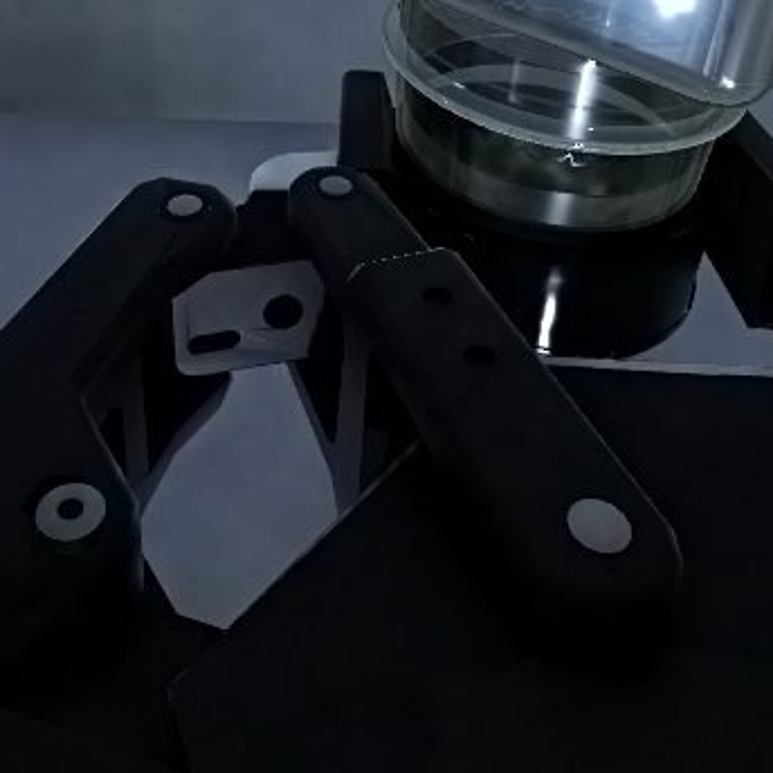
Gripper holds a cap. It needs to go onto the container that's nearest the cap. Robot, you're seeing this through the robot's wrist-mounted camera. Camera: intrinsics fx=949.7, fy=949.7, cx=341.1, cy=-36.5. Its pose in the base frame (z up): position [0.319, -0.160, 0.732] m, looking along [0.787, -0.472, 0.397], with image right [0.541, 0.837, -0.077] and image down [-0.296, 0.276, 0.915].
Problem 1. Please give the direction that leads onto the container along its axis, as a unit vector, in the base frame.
[0.00, 0.00, -1.00]
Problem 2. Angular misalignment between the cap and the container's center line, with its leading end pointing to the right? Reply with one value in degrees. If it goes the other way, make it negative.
-1
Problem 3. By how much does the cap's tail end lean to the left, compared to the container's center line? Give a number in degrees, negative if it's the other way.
-1
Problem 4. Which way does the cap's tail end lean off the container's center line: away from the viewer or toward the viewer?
toward
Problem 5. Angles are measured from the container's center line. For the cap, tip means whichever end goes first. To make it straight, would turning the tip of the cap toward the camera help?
Yes
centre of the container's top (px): (543, 134)
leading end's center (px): (541, 152)
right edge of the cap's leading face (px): (716, 189)
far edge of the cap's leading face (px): (554, 86)
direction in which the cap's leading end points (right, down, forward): [0.08, -0.95, -0.31]
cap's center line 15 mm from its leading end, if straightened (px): (527, 226)
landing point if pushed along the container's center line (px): (544, 134)
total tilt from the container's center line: 5°
